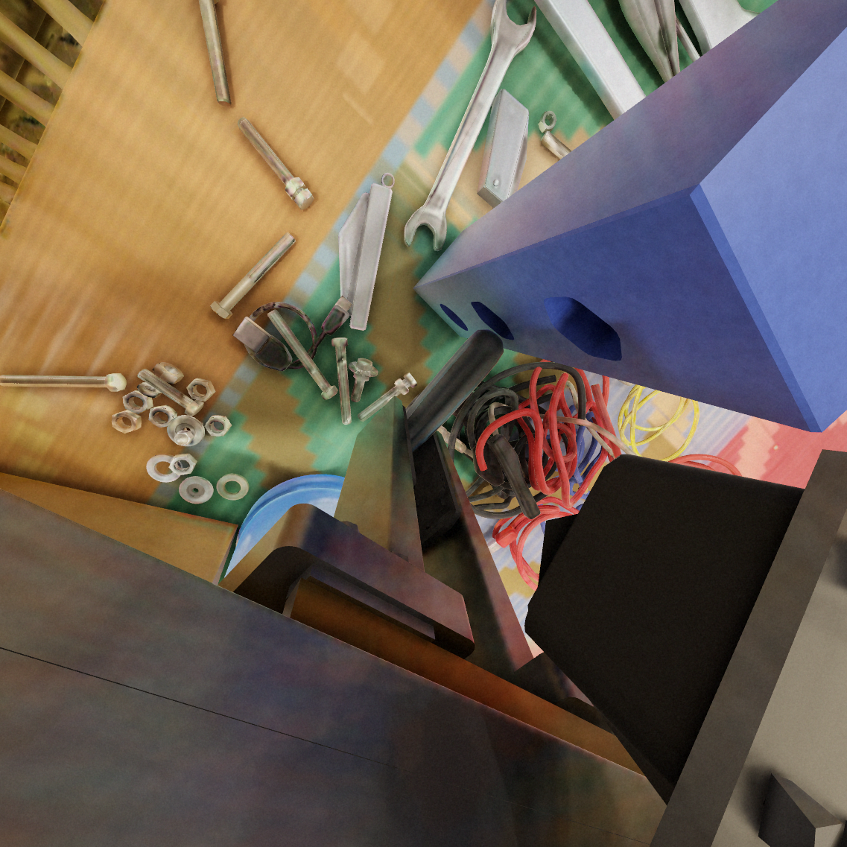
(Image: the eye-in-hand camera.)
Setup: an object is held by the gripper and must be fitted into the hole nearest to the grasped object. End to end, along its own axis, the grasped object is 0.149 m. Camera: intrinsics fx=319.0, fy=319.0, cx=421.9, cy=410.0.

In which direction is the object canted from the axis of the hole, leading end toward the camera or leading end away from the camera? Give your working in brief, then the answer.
If it were straight, the object would be seen about 77° from end-on
It's seen about 75° from end-on
Its tail end leans 77 - 75 = 2° toward the camera, so its leading end points away from the camera
Answer: Away

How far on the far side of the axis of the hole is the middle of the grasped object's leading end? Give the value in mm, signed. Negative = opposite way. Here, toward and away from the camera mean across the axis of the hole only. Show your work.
Leading end at [495, 335], hole at [492, 321]
Gap along the axis ≈ 2.3 mm
Pushed straight in, it lands at [499, 331]
Its miss has a component of 2.5 px away from the camera
Scale that way ≈ 0.67 px/mm
Offset = 2.5 / 0.67 = 3.7 mm
Answer: 3.7

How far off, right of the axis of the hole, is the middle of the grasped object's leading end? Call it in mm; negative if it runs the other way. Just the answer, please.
4.5
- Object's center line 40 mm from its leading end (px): [426, 415]
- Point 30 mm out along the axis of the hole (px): [437, 381]
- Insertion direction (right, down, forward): [0.67, -0.73, -0.10]
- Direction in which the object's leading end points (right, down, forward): [0.65, -0.76, -0.06]
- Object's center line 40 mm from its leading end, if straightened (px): [424, 412]
